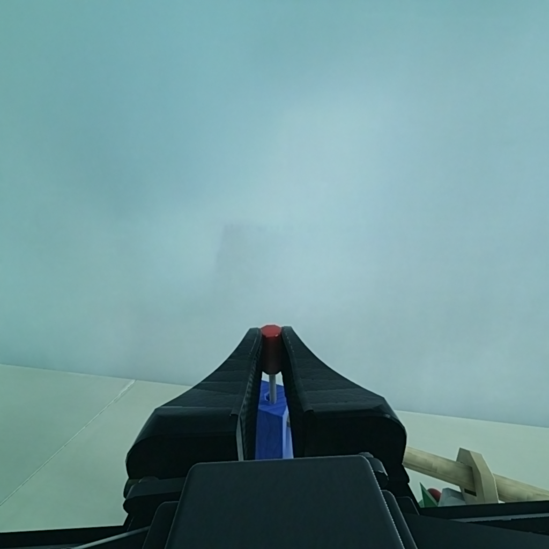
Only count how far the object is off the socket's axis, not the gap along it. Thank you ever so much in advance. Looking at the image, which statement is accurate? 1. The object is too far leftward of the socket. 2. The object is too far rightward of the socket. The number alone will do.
2
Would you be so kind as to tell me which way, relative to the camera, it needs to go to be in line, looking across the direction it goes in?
Away from the camera
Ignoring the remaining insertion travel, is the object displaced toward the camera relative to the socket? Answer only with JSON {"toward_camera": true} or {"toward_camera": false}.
{"toward_camera": true}
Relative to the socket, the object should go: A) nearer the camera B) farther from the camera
B
